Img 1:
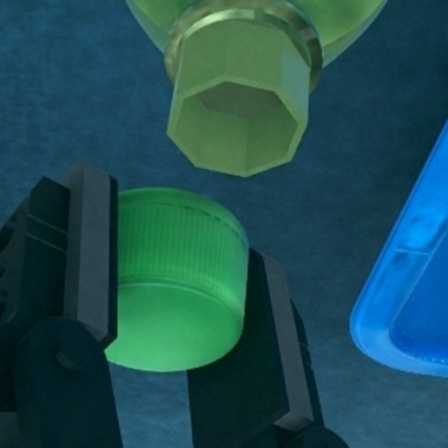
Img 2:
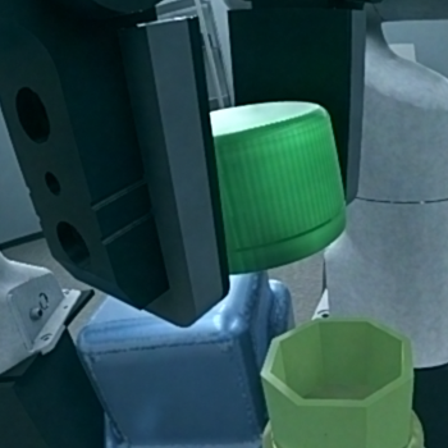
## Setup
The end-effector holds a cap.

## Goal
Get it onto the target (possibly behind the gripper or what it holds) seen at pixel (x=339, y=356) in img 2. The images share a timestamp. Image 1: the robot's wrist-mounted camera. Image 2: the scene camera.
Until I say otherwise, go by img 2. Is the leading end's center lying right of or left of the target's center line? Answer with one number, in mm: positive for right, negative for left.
-11

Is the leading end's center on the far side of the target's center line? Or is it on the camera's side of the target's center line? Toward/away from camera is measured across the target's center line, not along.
far side

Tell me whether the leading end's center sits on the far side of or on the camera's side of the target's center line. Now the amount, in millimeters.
far side, 12 mm

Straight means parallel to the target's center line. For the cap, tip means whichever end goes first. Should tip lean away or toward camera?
toward

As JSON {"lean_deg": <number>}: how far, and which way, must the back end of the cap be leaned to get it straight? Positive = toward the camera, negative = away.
{"lean_deg": -3}
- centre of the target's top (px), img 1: (237, 128)
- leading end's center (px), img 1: (161, 243)
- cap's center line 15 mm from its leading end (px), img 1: (156, 313)
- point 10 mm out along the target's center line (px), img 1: (232, 169)
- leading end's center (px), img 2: (250, 230)
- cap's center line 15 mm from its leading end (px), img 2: (230, 140)
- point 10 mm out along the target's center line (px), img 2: (335, 301)
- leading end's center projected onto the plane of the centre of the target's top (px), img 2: (268, 327)
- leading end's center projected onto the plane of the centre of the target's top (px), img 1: (173, 167)

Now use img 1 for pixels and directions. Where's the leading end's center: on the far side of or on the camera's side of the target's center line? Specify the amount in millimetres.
far side, 12 mm
